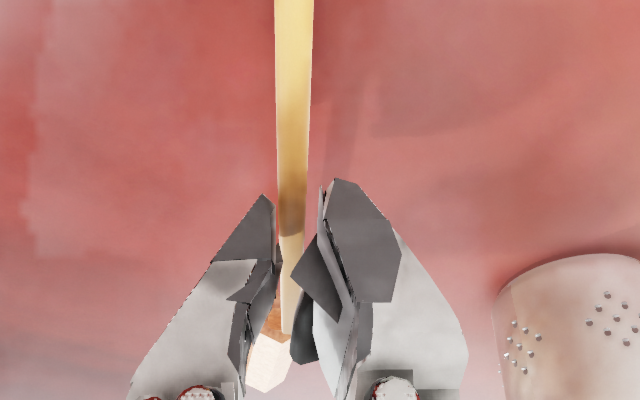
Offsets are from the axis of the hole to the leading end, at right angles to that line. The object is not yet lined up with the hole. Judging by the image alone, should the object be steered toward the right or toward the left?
Toward the left
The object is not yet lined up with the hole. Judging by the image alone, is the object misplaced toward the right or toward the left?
Toward the right
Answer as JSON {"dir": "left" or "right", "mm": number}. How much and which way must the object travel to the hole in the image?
{"dir": "left", "mm": 4}
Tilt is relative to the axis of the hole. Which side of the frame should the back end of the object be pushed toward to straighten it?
Right
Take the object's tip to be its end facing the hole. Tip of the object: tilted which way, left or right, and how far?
6° to the right
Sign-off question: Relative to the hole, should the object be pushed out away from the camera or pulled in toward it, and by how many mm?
Out away from the camera, 3 mm
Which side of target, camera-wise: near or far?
Near.
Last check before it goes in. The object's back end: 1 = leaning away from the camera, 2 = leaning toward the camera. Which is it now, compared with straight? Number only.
2
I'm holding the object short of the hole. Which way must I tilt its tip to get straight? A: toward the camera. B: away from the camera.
A
